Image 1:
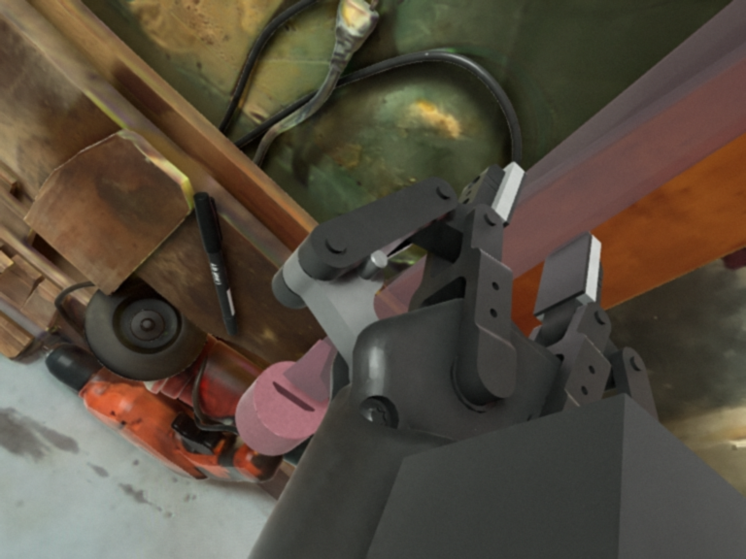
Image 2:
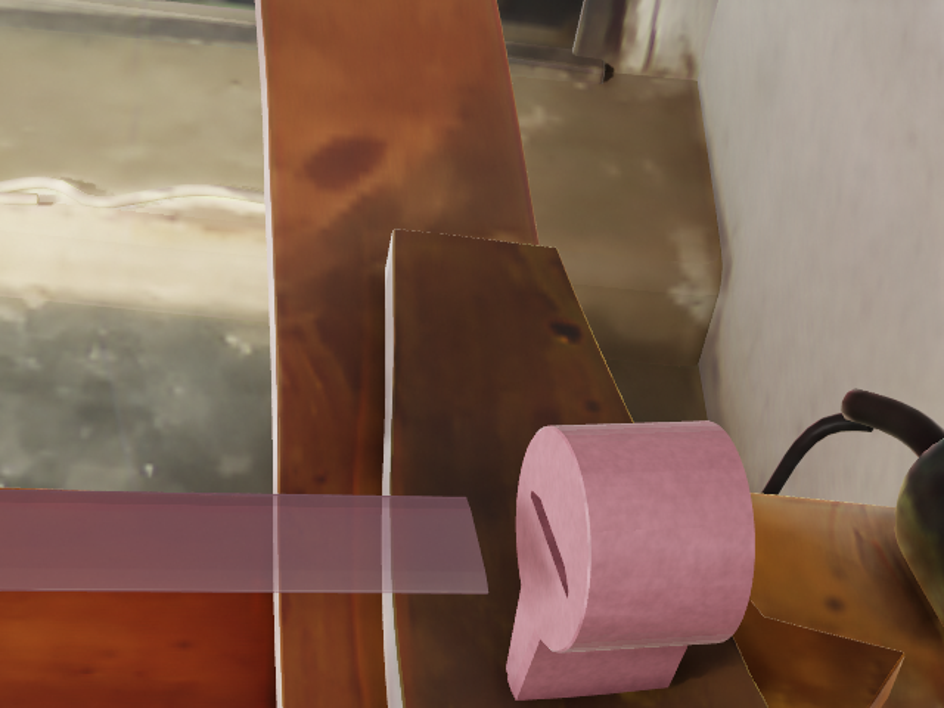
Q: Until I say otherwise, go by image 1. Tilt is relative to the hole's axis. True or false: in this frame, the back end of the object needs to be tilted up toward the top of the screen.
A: True
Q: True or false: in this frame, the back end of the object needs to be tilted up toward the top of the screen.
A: True
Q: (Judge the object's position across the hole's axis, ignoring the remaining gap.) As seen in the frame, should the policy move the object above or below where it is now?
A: Above
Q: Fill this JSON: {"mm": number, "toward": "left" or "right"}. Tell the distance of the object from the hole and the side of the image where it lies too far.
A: {"mm": 1.8, "toward": "left"}
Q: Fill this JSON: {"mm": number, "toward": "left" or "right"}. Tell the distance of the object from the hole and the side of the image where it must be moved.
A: {"mm": 1.8, "toward": "right"}
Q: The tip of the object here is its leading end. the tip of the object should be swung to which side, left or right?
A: right
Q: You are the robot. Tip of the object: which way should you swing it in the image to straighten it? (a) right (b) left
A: a
